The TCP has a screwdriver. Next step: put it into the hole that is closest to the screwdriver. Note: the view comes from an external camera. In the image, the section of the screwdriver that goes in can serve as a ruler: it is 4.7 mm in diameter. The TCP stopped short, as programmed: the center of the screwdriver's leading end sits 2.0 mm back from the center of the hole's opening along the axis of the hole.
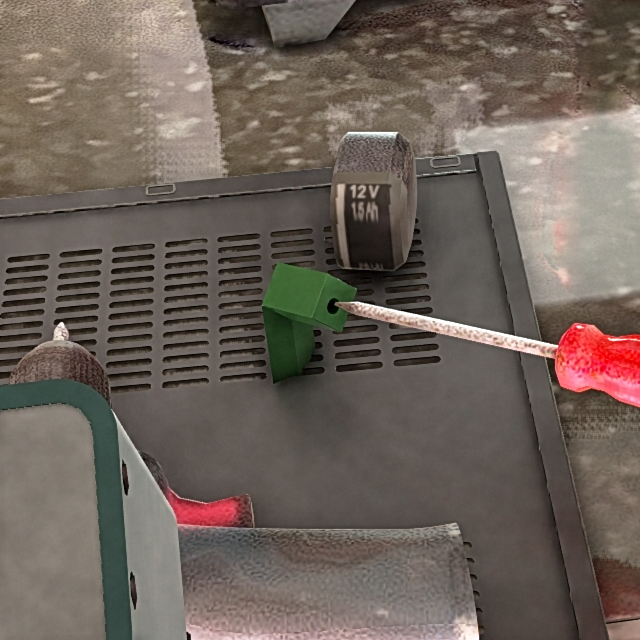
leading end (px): [335, 303]
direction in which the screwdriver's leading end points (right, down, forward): [-0.89, -0.20, 0.42]
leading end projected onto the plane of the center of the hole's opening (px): [331, 302]
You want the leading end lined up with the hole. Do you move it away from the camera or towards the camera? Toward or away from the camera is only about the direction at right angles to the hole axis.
away
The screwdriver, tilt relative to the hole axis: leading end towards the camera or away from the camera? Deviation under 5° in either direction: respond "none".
towards
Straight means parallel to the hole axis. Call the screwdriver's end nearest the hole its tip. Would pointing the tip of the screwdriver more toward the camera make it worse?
Yes
